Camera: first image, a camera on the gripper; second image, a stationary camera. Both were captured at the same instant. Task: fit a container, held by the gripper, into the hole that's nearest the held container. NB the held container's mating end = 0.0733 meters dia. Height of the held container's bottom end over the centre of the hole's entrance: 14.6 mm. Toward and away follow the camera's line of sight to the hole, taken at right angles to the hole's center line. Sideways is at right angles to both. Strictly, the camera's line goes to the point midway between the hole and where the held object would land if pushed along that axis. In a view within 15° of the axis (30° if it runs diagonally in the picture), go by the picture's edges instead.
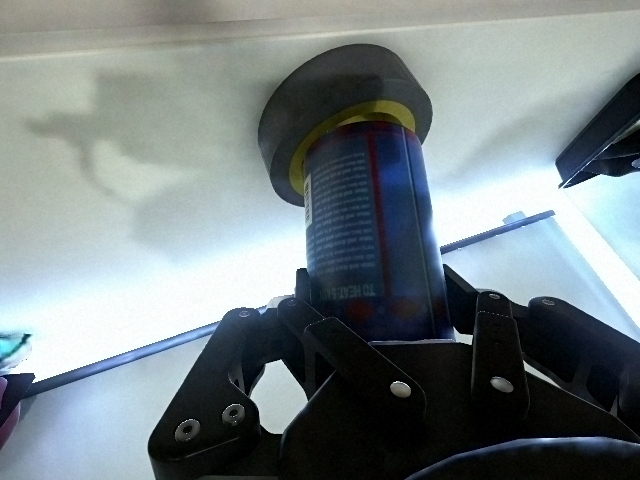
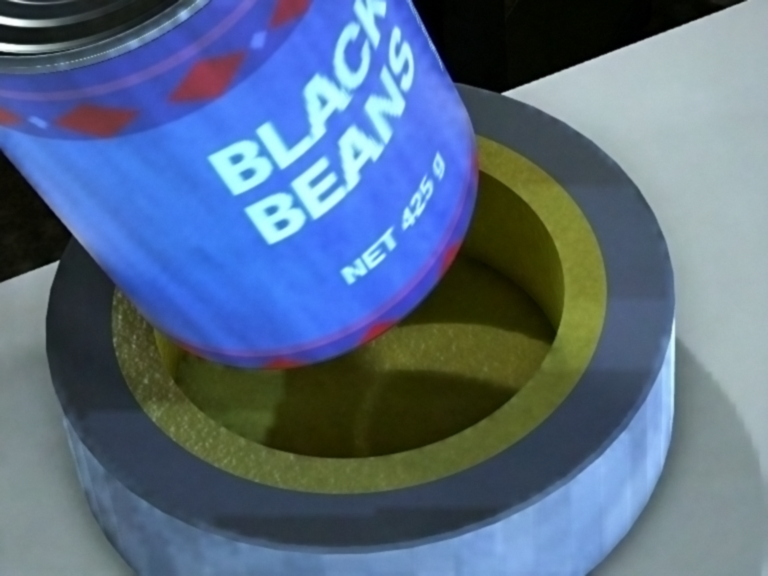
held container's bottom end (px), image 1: [360, 159]
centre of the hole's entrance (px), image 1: [352, 159]
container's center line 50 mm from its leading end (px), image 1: [368, 233]
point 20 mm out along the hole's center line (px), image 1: [363, 181]
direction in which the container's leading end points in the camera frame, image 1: [-0.04, -0.95, 0.31]
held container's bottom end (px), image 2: [293, 195]
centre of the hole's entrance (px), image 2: [357, 294]
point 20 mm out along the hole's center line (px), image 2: [348, 223]
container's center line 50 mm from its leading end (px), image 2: [206, 64]
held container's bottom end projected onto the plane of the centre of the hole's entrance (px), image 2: [301, 247]
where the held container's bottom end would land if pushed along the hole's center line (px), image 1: [352, 143]

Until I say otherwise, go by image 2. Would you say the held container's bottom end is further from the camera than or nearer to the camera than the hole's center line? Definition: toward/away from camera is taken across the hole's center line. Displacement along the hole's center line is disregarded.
further

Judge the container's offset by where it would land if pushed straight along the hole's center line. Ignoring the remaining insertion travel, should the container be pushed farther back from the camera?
No.

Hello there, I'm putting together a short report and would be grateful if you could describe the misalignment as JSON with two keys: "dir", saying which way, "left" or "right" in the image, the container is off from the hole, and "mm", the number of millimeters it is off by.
{"dir": "left", "mm": 10}

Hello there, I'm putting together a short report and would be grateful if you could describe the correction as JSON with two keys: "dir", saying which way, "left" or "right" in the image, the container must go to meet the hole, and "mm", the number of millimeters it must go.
{"dir": "right", "mm": 10}

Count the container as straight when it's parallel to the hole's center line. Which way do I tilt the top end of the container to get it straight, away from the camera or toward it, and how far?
Away from the camera, 13 degrees

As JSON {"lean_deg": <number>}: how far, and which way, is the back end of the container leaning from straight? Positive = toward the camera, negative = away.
{"lean_deg": 13}

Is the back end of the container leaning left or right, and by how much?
Left, 13°
